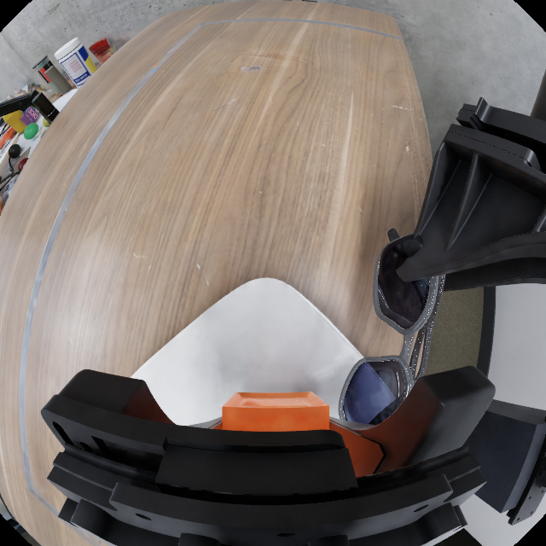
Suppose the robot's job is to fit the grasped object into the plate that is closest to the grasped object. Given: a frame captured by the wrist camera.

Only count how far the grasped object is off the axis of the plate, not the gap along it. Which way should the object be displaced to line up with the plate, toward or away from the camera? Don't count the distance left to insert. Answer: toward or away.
away
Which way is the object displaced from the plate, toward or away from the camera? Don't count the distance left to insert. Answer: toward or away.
toward
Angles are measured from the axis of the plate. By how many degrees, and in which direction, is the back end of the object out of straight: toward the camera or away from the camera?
6°, toward the camera
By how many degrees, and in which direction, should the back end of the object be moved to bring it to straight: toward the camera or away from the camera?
6°, away from the camera
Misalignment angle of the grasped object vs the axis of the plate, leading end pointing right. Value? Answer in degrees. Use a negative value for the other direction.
-3
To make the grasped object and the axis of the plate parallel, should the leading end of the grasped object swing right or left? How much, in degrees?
3° right
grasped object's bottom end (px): (274, 428)
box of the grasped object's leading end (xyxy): [235, 391, 312, 460]
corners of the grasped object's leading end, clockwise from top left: (235, 391), (312, 391), (311, 459), (236, 460)
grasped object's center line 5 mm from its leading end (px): (274, 430)
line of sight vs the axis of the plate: 24°
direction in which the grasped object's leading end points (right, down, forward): [-0.02, 0.32, 0.95]
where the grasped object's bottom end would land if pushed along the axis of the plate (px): (275, 419)
